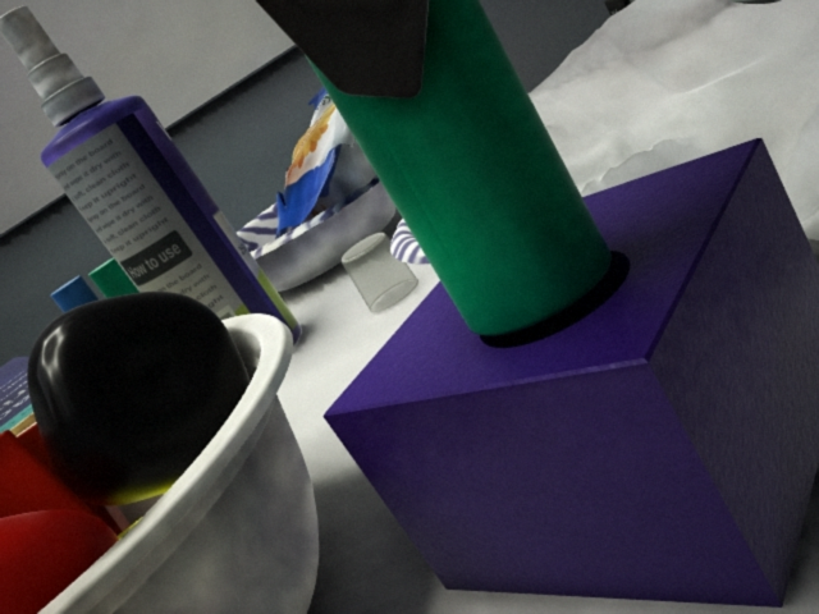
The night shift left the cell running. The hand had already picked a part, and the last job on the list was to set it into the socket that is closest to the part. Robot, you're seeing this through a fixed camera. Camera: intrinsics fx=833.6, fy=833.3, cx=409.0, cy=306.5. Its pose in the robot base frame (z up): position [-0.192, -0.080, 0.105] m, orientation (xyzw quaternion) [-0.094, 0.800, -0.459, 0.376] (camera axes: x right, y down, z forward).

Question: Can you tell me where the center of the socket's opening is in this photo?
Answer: (552, 297)

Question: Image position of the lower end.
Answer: (538, 290)

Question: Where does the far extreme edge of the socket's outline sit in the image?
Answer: (537, 273)

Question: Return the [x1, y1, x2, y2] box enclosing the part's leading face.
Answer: [469, 247, 613, 337]

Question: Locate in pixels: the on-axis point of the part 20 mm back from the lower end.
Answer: (486, 198)

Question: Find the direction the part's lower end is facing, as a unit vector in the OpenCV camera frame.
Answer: [0.50, 0.81, 0.29]

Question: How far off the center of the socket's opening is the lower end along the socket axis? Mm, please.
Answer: 1 mm

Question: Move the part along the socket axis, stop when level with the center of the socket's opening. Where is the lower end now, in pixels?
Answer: (542, 296)

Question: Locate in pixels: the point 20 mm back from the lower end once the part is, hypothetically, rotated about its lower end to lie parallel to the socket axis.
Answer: (485, 198)

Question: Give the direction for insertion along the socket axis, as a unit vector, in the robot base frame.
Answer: [0.00, 0.00, -1.00]

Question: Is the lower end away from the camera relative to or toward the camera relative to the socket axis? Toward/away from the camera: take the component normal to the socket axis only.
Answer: Away

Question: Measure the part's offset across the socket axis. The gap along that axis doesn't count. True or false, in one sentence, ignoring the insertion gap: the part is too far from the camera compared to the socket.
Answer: True, it is too far from the camera.

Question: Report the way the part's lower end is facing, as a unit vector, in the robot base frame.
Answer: [0.00, 0.01, -1.00]

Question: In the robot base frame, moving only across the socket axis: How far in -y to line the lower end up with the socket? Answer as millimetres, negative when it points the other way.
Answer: -2

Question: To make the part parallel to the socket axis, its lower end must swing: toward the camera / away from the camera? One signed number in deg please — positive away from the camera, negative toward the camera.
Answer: 0.5
